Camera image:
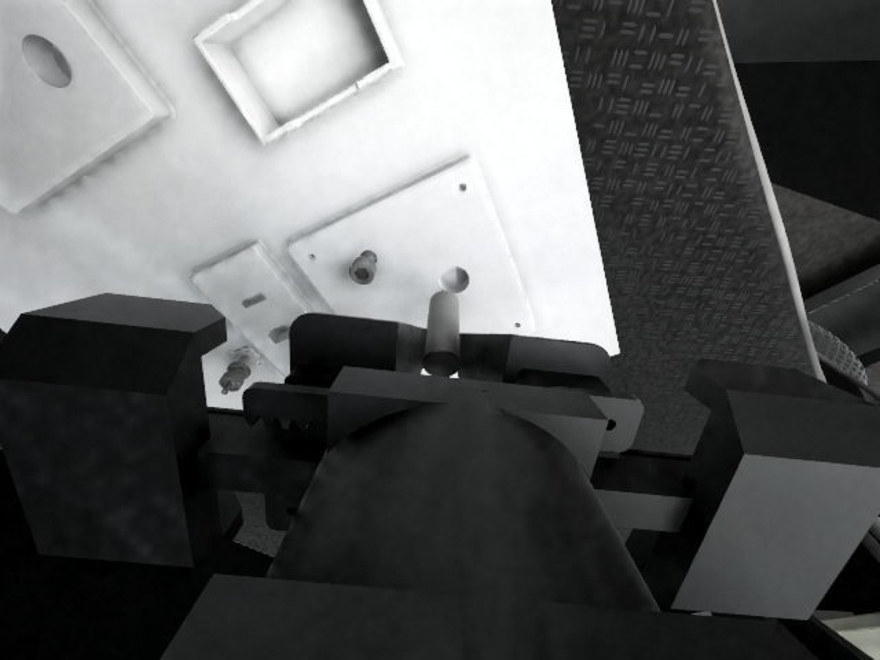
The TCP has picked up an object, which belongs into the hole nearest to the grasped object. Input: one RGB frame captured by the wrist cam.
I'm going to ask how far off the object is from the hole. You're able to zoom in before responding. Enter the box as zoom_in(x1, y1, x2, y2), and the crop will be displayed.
zoom_in(350, 230, 510, 390)
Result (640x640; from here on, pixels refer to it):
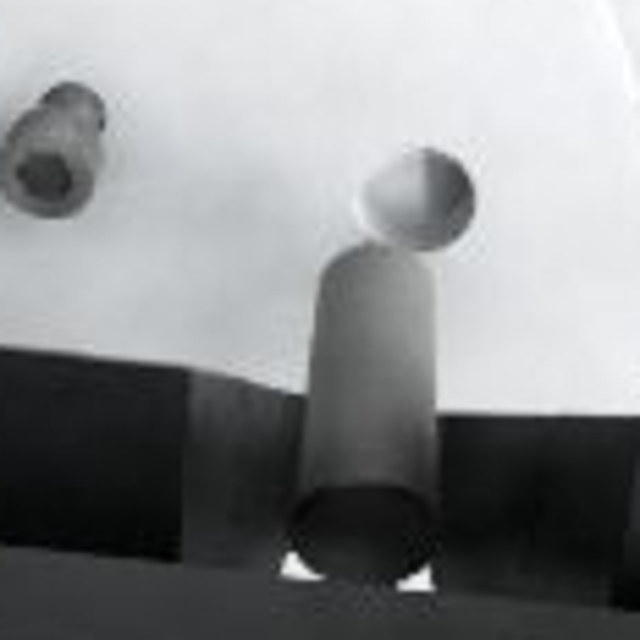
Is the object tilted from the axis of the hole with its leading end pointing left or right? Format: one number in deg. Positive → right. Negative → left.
1
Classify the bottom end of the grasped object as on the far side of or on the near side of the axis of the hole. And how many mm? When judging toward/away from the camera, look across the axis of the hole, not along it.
far side, 3.5 mm
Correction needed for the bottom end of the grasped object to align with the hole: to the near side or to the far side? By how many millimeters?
near side, 3.5 mm
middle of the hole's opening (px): [414, 202]
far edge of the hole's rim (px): [414, 254]
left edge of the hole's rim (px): [354, 202]
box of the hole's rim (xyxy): [354, 148, 474, 254]
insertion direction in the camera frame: [0.02, -0.60, 0.80]
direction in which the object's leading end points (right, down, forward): [0.04, -0.60, 0.80]
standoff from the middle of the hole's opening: 18.5 mm
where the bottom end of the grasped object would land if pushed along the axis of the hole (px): [378, 223]
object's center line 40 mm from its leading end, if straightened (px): [372, 483]
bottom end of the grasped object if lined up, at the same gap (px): [416, 270]
